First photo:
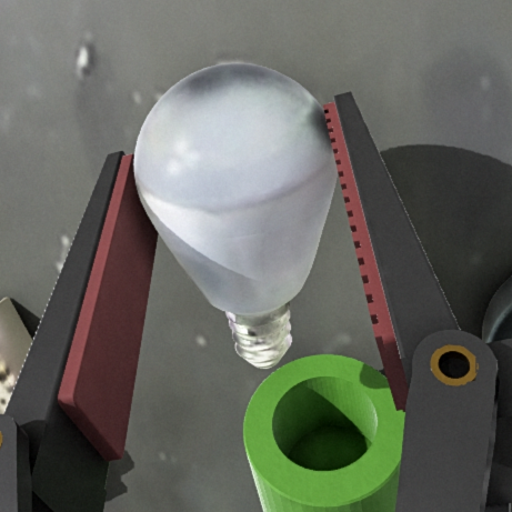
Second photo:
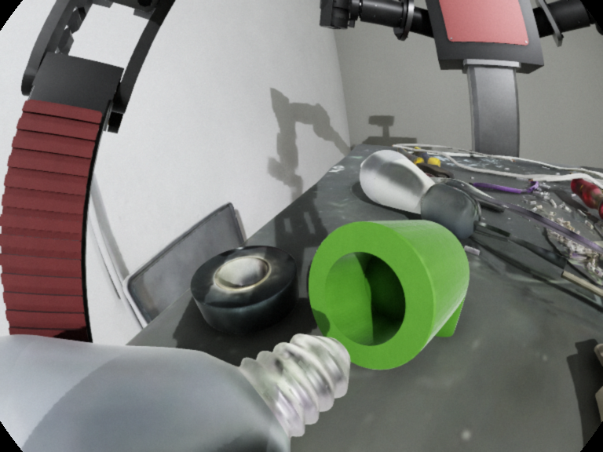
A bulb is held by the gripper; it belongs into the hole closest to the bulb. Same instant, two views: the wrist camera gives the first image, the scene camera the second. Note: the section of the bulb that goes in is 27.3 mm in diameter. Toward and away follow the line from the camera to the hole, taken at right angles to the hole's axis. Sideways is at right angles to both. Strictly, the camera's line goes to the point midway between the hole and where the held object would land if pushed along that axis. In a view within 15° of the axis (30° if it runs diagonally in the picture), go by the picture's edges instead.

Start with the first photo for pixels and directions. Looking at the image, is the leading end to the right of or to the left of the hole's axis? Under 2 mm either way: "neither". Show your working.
Leading end at (266, 362), hole at (323, 420)
Gap along the axis ≈ 25.2 mm
Pushed straight in, it lands at (280, 419)
Its miss has a component of 42.2 px to the left
Scale that way ≈ 3.27 px/mm
Offset = 42.2 / 3.27 = 12.9 mm
So: left
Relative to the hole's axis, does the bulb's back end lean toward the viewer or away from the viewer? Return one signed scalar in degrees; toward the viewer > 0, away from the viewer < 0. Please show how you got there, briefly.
If it were straight, the bulb would be seen about 42° from end-on
It's seen about 54° from end-on
Its back end leans 54 - 42 = 12° away from the viewer, so its leading end points toward the viewer
So: -12
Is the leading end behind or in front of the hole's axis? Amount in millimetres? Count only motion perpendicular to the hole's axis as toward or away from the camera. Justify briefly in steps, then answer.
The first photo: leading end at (266, 362), hole at (323, 420)
The second photo: leading end at (339, 349), hole at (360, 300)
Let g be the gap along the axis, d the offset away from the first photo's camera, and s the offset to the right in the first photo
s ≈ -12.9 mm
In the first photo it looks 17.0 mm out along the axis: 0.59 g + 0.81 d + 0.04 s = 17.0
In the second photo it looks 8.4 mm across the axis (down is positive): 0.91 d - 0.42 s = 8.4
Solving: g = 25.2 mm, d = 3.3 mm
So: 3.3 mm behind
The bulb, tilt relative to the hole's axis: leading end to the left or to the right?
left
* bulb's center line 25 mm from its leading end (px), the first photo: (254, 285)
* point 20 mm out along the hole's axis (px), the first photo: (314, 374)
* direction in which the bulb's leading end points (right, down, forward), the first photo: [0.15, 0.96, 0.24]
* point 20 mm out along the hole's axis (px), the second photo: (314, 318)
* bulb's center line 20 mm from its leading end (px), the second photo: (262, 402)
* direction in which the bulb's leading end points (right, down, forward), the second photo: [0.76, -0.25, 0.60]
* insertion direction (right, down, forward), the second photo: [0.76, -0.03, 0.65]
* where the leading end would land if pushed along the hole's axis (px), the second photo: (396, 315)
